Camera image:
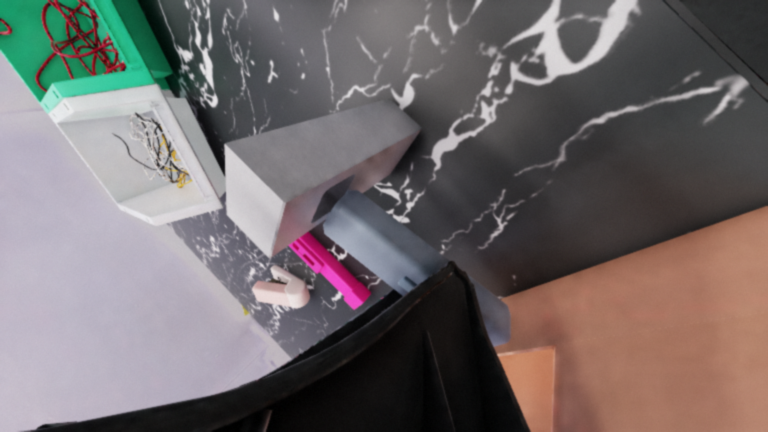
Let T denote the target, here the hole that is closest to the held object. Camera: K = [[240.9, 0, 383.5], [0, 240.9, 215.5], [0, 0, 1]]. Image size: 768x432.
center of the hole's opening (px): (332,199)
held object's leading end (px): (336,207)
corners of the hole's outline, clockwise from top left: (324,190), (357,172), (338,205), (309,225)
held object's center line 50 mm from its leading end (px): (421,274)
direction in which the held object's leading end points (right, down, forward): [-0.79, -0.62, -0.04]
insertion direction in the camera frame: [-0.72, -0.69, 0.07]
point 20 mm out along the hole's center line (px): (367,232)
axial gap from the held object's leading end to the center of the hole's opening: 1 mm
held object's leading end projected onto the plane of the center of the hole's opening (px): (334,206)
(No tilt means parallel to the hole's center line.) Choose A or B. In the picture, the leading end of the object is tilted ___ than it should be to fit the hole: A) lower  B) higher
A
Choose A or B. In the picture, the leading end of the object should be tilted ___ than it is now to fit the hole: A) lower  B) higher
B
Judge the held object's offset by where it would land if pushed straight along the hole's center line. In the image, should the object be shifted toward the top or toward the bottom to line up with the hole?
Toward the top
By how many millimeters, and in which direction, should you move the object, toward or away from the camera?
10 mm toward the camera
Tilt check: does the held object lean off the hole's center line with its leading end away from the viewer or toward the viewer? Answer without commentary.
toward
